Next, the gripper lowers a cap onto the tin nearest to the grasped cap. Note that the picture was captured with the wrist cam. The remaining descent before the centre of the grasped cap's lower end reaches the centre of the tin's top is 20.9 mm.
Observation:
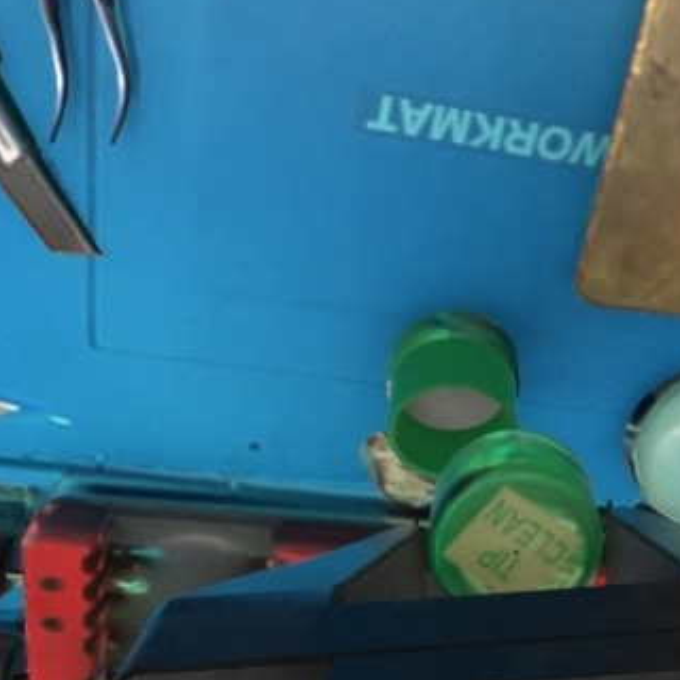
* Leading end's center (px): [513, 507]
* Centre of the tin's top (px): [452, 432]
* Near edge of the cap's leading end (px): [513, 429]
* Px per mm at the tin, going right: 5.0
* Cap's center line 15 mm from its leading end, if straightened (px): [517, 574]
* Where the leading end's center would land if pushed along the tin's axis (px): [509, 427]
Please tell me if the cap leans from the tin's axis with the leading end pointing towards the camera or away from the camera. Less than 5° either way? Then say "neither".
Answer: Away
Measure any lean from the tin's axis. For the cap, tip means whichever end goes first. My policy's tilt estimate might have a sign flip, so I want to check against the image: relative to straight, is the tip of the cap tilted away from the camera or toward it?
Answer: The tip is tilted away from the camera.
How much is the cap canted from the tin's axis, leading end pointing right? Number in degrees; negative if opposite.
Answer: +1
